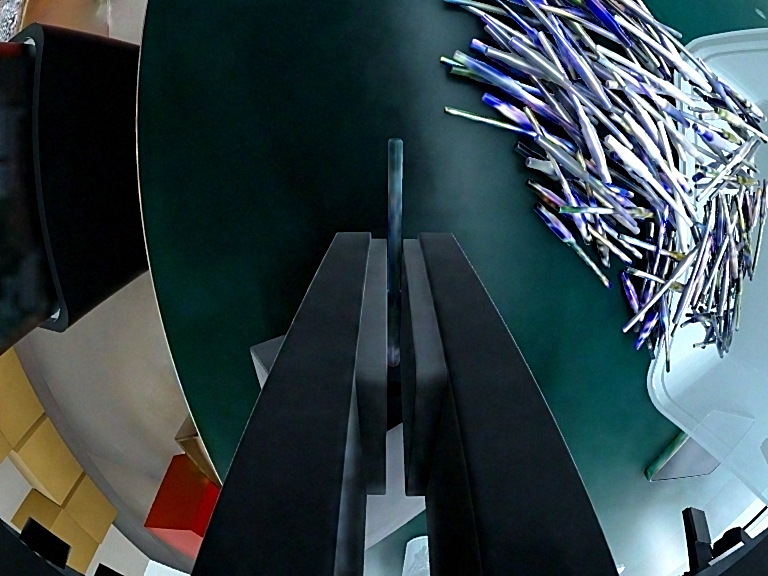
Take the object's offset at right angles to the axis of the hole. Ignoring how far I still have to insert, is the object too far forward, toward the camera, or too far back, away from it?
It's too far back.

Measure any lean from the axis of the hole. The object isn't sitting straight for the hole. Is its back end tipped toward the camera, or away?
Toward

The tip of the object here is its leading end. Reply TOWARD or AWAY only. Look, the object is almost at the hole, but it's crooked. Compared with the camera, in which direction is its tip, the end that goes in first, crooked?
AWAY

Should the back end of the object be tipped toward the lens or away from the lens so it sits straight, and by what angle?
Away from the lens, 14°
